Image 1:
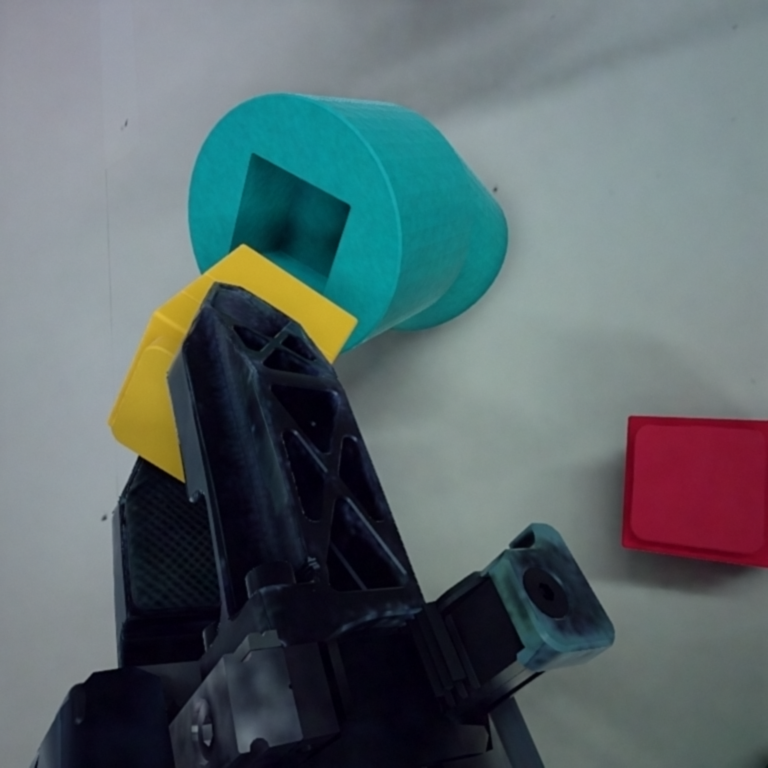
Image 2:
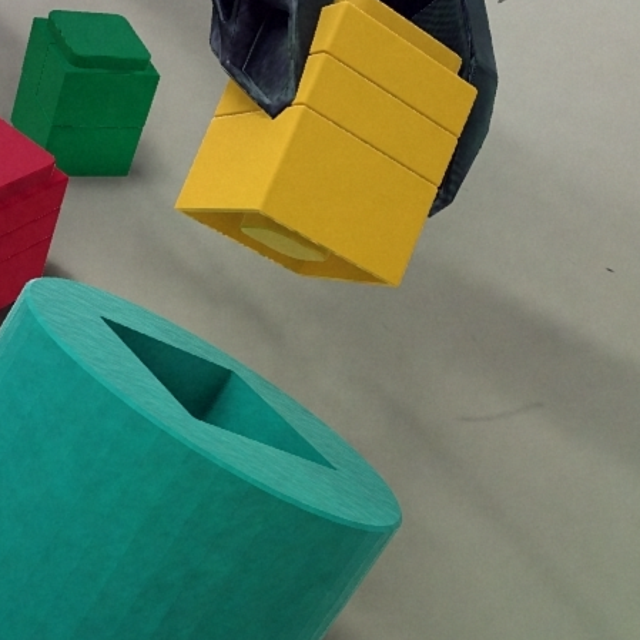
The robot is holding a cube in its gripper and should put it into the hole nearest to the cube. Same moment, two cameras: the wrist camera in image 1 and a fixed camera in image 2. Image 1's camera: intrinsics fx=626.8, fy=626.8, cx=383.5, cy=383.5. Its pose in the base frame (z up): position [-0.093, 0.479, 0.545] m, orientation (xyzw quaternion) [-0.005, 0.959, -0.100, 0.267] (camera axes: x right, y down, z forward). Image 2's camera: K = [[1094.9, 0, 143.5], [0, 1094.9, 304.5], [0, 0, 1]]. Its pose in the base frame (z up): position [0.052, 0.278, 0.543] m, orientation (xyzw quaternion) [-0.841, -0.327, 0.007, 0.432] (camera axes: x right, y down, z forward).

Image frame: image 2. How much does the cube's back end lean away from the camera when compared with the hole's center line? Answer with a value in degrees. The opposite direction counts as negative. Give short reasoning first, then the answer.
If it were straight, the cube would be seen about 86° from end-on
It's seen about 101° from end-on
Its back end leans 101 - 86 = 15° farther from the camera, so its leading end points closer to the camera
Final answer: 15
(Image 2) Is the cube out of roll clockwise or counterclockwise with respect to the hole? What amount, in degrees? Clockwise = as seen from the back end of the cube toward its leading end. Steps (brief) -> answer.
Across its leading end, its midline runs from (211, 208) to (347, 281)
Matched to the hole, that would run from (222, 209) to (334, 279)
So it's rolled about 13° clockwise
Final answer: 13 degrees clockwise
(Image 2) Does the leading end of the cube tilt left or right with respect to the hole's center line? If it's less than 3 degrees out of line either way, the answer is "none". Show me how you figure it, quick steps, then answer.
Leading end at (281, 246)
30 mm back along its center line: (344, 97)
If it were straight, that would be at (372, 101)
The difference has a component of 27.6 px left
At about 5.57 px/mm, that's 27.6 / 5.57 = 5.0 mm
Its back end leans asin(5.0 / 30) = 10° that way, so its leading end points right
Final answer: Right
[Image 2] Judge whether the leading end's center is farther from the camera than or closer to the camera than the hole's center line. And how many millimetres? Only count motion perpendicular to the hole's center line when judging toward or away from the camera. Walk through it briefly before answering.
Image 2: leading end at (281, 246), hole at (216, 391)
Image 1: leading end at (272, 331), hole at (284, 236)
Let g be the gap along the axis, d the offset away from image 2's camera, and s the offset to the right in image 2
s ≈ -3.9 mm
In image 2 it looks 28.5 mm out along the axis: 0.98 g + 0.21 d = 28.5
In image 1 it looks 21.3 mm across the axis (down is positive): 0.98 d + 0.2 s = 21.3
Solving: g = 24.3 mm, d = 22.5 mm
Final answer: 22.5 mm farther
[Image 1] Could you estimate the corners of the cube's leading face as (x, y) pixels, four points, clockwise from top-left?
(242, 242), (358, 320), (299, 408), (194, 341)
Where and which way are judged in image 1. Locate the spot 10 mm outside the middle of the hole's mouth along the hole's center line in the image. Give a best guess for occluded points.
(261, 241)
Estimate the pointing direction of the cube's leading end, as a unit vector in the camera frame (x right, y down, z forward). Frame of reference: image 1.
[0.22, -0.50, 0.84]
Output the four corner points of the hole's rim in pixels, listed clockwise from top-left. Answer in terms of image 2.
(97, 314), (234, 371), (339, 471), (193, 418)
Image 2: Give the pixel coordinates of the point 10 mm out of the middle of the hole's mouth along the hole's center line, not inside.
(248, 341)
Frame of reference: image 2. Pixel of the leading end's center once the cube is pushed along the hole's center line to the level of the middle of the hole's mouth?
(211, 358)
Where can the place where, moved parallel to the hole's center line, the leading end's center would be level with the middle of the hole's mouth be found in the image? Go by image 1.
(327, 308)
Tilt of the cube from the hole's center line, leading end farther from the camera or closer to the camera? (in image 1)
Farther
